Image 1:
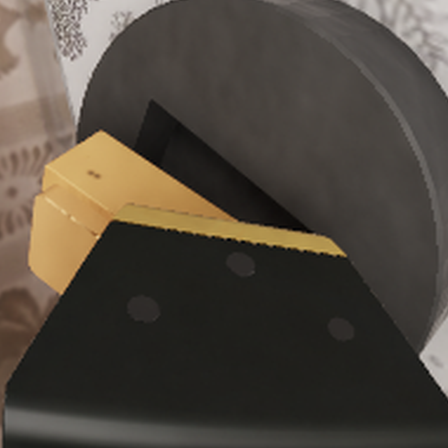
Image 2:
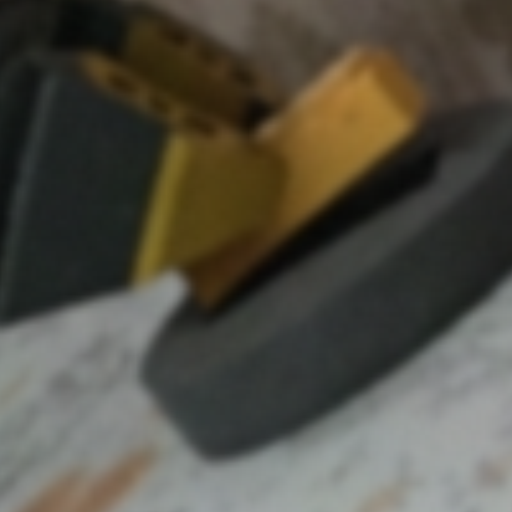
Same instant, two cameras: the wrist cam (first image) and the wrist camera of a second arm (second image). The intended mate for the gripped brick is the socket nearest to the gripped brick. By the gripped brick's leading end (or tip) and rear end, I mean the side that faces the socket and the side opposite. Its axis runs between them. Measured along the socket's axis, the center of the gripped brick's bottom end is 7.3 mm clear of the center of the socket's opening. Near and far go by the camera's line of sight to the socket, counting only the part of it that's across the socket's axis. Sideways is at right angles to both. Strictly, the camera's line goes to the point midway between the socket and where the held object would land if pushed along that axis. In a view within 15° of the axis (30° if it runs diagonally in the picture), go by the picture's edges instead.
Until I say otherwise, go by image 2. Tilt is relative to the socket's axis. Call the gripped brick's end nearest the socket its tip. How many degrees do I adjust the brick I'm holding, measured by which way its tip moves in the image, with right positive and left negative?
-8.8°
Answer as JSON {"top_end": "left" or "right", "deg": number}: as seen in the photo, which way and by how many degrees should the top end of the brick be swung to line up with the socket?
{"top_end": "right", "deg": 8.8}
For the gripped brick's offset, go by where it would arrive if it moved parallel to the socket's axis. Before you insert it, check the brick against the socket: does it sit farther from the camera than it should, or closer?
Farther
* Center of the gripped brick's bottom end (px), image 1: x=191, y=248
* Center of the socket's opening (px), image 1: x=221, y=227
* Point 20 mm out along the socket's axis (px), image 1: x=165, y=258
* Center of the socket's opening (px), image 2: x=323, y=230
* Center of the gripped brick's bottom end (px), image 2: x=317, y=199
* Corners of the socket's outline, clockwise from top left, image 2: x=222, y=279, x=443, y=139, x=435, y=181, x=203, y=330
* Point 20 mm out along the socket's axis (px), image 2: x=286, y=171
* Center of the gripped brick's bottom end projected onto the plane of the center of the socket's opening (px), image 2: x=330, y=220
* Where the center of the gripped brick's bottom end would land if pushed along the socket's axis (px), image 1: x=210, y=237
